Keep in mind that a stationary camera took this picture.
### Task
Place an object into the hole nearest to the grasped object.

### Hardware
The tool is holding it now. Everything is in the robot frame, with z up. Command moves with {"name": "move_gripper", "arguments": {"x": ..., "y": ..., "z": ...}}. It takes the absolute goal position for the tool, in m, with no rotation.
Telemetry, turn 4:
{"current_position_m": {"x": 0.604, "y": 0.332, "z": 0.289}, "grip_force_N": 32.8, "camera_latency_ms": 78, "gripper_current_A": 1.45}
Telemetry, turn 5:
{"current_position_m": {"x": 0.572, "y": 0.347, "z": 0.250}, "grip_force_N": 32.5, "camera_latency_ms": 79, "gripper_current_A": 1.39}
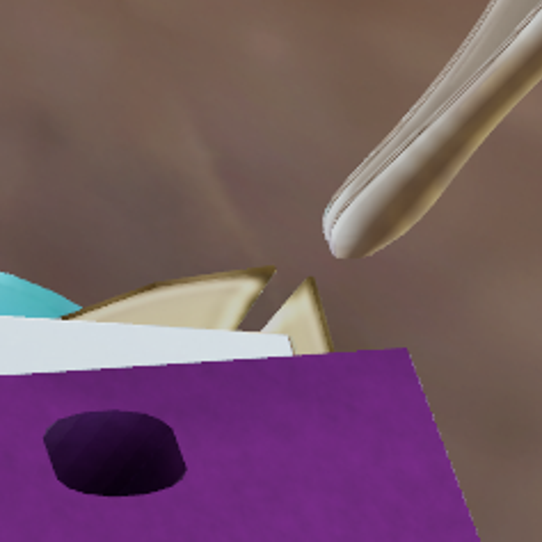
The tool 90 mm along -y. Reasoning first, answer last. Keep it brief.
Now at {"x": 0.572, "y": 0.347, "z": 0.250}
Move by {"x": 0.000, "y": -0.090, "z": 0.000}
x: 0.572 + 0.000 = 0.572
y: 0.347 - 0.090 = 0.257
z: 0.250 + 0.000 = 0.250
Answer: {"name": "move_gripper", "arguments": {"x": 0.572, "y": 0.257, "z": 0.250}}
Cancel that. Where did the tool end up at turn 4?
{"x": 0.604, "y": 0.332, "z": 0.289}
